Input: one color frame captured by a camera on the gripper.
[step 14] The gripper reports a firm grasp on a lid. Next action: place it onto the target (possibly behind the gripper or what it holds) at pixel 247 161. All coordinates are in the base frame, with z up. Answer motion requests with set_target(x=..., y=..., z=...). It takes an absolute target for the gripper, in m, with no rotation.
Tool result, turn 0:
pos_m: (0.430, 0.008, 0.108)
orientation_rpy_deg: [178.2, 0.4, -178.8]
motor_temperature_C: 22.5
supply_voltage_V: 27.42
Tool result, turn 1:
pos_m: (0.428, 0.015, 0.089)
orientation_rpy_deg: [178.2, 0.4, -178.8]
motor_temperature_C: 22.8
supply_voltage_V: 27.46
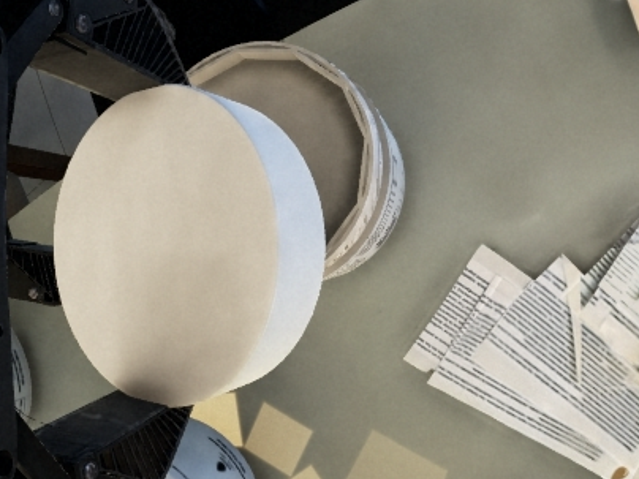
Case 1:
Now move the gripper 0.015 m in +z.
set_target(x=0.428, y=0.015, z=0.104)
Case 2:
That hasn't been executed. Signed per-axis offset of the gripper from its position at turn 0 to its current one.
(-0.002, 0.007, -0.019)
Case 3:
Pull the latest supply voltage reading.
27.46 V
